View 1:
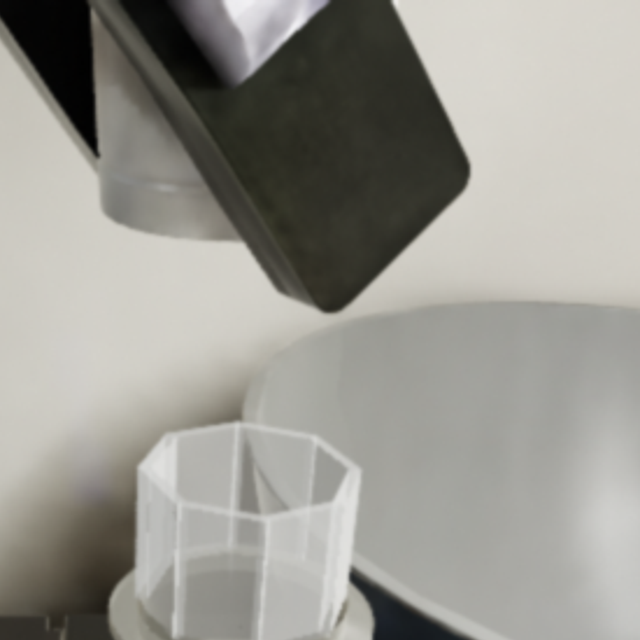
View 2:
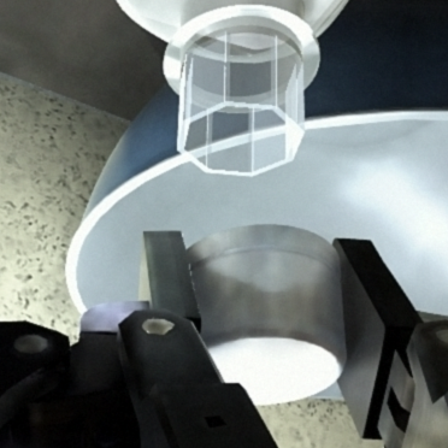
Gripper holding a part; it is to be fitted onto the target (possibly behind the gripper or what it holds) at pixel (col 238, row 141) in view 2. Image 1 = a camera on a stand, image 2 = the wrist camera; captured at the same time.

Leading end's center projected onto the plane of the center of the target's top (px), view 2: (256, 140)
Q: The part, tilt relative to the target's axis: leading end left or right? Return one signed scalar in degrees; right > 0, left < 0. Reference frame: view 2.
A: -4
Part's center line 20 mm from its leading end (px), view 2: (261, 364)
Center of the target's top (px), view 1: (252, 467)
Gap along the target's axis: 30.2 mm
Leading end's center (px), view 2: (255, 271)
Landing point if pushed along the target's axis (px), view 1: (232, 456)
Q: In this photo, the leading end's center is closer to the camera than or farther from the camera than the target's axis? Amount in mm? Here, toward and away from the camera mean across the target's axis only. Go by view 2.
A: Closer, 0.1 mm
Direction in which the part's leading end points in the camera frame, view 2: [0.03, -0.87, 0.50]
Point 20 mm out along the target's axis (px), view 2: (237, 225)
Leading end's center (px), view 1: (249, 202)
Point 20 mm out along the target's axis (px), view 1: (265, 303)
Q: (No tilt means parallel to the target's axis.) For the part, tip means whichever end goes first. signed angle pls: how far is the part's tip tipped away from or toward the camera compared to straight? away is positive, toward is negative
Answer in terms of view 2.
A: +5°
